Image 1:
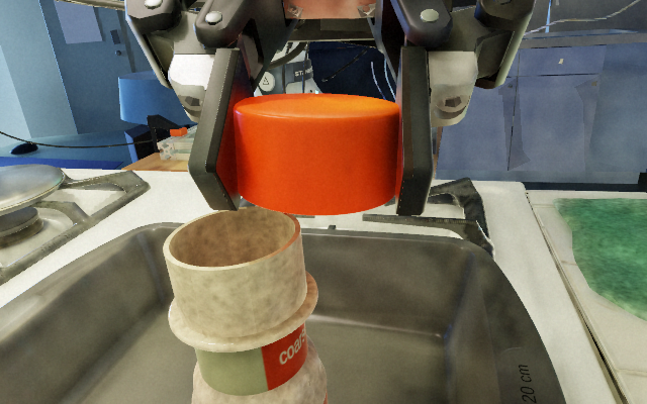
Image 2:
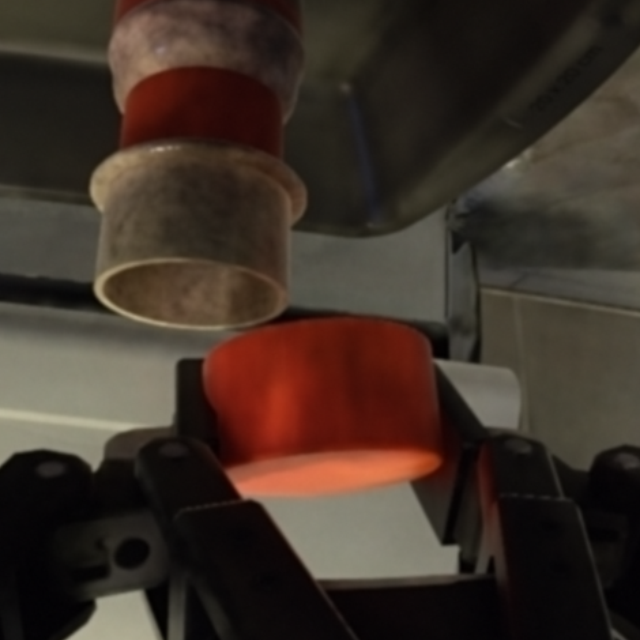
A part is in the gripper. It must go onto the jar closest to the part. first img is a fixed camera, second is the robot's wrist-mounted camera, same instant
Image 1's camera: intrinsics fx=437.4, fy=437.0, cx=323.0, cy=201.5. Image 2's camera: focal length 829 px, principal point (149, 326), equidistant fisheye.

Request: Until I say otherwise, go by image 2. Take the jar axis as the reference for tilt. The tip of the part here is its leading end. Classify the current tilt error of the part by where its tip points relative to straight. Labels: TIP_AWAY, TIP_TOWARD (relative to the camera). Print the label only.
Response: TIP_AWAY
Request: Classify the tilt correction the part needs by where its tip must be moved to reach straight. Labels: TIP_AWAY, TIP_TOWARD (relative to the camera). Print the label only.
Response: TIP_TOWARD
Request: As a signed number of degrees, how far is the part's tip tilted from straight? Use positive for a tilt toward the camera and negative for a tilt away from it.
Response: -2°
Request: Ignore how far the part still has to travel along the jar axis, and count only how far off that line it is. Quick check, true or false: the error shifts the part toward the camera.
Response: True
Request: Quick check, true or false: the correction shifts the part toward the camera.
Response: False
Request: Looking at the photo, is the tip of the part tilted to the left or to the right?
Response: To the left.
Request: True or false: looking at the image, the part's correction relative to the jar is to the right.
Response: False
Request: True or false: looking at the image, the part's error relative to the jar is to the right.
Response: True
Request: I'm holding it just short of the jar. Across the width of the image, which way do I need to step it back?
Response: To the left.
